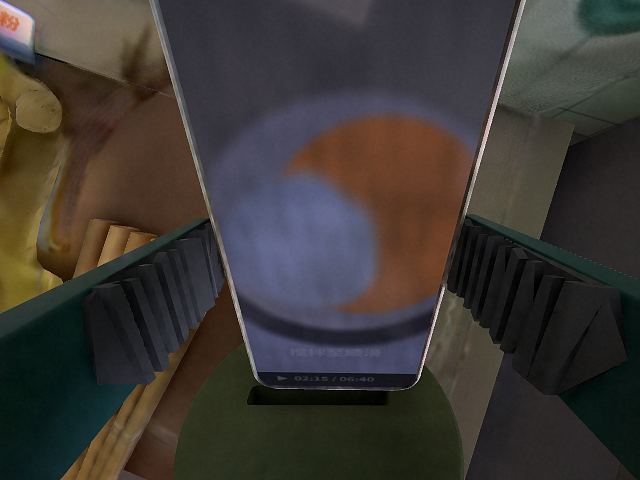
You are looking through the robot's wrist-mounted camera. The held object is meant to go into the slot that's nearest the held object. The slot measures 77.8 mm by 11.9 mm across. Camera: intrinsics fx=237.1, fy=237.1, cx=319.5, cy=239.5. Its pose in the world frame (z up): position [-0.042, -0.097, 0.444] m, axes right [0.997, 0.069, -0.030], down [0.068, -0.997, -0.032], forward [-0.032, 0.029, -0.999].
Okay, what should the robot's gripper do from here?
Swing the held object's back end 11 deg farther from the camera, pivoting on its leading end. Move the held object 8.9 mm left and 8.1 mm farther from the camera. Then slide it straight in.
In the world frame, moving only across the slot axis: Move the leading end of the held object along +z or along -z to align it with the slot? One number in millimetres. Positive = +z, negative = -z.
-7.4
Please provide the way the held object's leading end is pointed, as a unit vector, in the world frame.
[0.08, -0.86, -0.51]
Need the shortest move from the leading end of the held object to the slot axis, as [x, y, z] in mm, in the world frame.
[-9.3, 1.7, -7.4]
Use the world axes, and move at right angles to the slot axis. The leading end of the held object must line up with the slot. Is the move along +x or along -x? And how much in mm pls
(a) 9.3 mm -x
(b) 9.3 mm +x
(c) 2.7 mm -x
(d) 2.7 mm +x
a
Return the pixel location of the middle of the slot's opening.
[318, 394]
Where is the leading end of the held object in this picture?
[335, 380]
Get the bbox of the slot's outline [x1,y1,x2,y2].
[245, 385, 392, 405]
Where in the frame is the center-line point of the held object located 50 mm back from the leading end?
[334, 305]
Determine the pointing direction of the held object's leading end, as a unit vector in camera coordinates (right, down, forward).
[0.03, 0.88, 0.48]
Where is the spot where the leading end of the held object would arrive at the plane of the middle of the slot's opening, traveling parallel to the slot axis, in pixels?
[335, 408]
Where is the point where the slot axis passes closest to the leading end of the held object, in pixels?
[317, 367]
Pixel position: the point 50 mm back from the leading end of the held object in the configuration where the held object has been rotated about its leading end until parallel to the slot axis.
[333, 290]
